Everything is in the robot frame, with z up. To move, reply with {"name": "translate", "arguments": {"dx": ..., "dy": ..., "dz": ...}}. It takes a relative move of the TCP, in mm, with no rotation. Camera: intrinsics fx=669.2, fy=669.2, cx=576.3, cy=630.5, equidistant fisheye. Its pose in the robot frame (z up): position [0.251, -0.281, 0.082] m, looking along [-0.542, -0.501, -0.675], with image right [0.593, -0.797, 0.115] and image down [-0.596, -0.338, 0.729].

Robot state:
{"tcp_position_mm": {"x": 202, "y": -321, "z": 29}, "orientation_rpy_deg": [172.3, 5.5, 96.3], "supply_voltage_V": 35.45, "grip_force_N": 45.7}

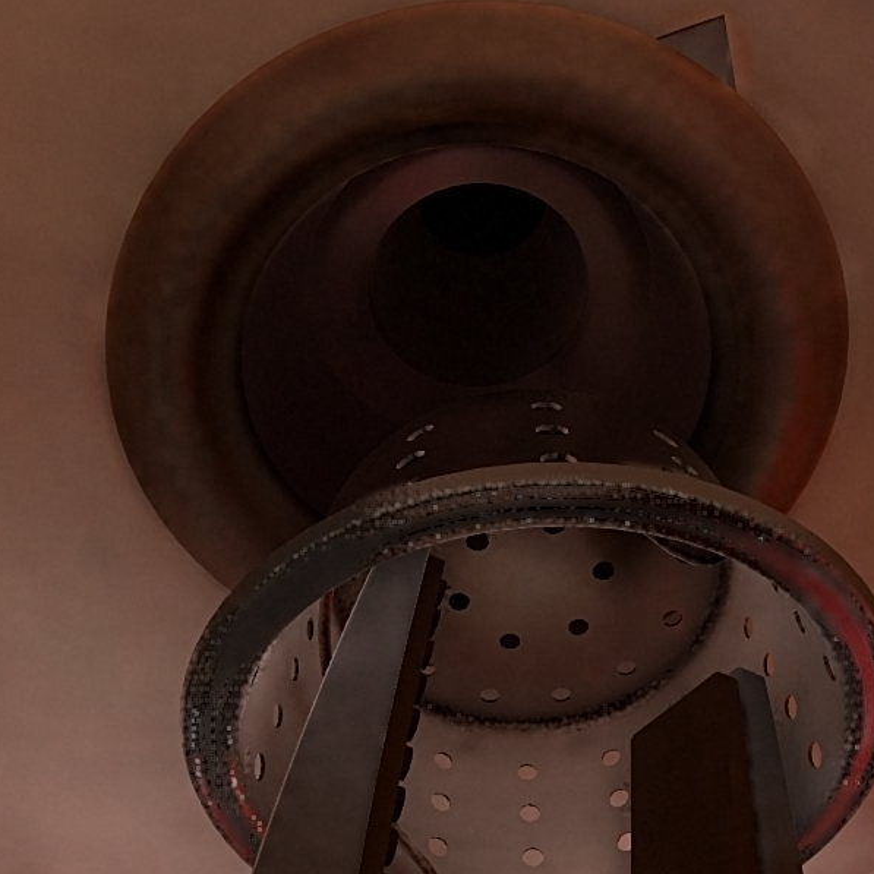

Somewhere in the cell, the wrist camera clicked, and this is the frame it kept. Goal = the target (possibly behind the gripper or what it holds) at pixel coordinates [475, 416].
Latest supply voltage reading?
35.45 V

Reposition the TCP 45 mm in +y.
{"name": "translate", "arguments": {"dx": 0, "dy": 45, "dz": 0}}
